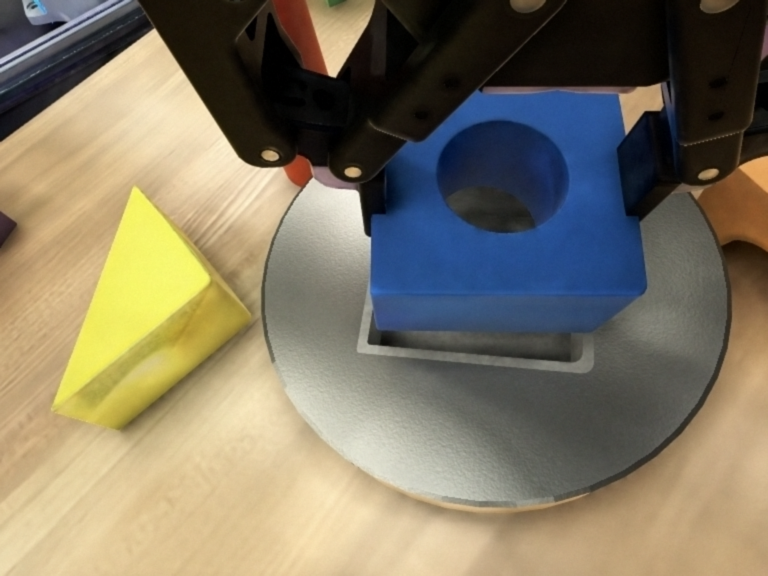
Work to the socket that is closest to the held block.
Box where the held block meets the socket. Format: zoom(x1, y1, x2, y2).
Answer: zoom(270, 20, 720, 470)
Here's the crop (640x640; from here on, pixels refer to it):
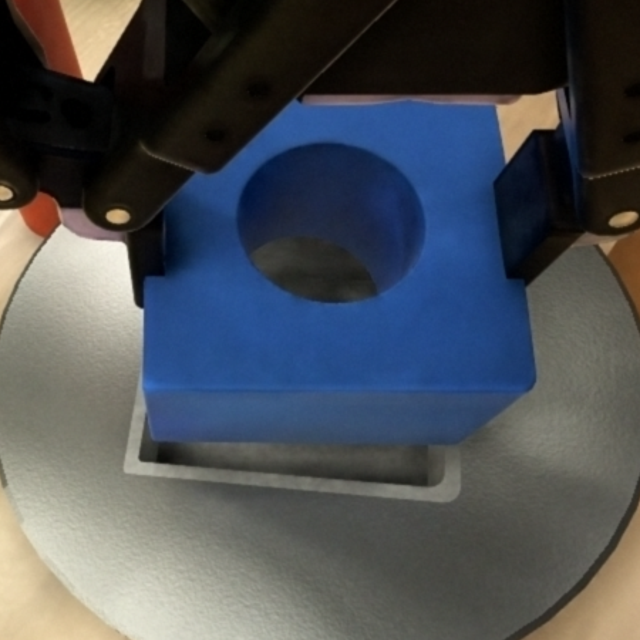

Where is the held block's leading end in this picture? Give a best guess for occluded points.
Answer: [301, 300]

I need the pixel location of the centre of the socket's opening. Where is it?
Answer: [295, 342]

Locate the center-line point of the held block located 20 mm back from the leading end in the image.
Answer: [315, 262]

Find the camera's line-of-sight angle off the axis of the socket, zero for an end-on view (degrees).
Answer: 30.6

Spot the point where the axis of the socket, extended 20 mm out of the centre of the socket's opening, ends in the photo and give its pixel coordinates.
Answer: [296, 302]

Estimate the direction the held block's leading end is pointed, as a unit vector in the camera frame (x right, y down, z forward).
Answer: [0.04, 0.33, 0.94]

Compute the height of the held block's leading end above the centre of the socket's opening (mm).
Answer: 15.3

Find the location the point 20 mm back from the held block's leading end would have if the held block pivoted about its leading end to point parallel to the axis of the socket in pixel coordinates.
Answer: [304, 252]

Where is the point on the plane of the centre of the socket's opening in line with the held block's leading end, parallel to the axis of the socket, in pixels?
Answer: [300, 331]

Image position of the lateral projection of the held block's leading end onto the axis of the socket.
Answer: [296, 312]

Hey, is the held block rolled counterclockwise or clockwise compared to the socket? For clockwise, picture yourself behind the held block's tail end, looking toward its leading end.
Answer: counterclockwise

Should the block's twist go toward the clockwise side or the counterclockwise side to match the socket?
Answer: clockwise

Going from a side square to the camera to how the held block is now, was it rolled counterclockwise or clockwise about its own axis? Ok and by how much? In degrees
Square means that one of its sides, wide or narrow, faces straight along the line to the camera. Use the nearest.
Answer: 19.7° counterclockwise

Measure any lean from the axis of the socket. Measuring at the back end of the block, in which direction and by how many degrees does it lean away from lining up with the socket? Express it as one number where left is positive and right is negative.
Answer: -7.4°

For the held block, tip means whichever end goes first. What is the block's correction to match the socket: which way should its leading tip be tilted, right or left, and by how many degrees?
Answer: Right, 7.4 degrees

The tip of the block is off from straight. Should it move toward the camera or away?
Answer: toward

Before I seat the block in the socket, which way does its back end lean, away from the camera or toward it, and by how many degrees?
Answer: Toward the camera, by 7.6 degrees.

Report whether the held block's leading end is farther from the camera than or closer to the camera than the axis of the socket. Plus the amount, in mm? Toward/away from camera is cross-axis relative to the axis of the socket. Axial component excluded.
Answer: 3.6 mm farther

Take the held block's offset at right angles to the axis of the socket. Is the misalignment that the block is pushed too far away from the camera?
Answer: Yes
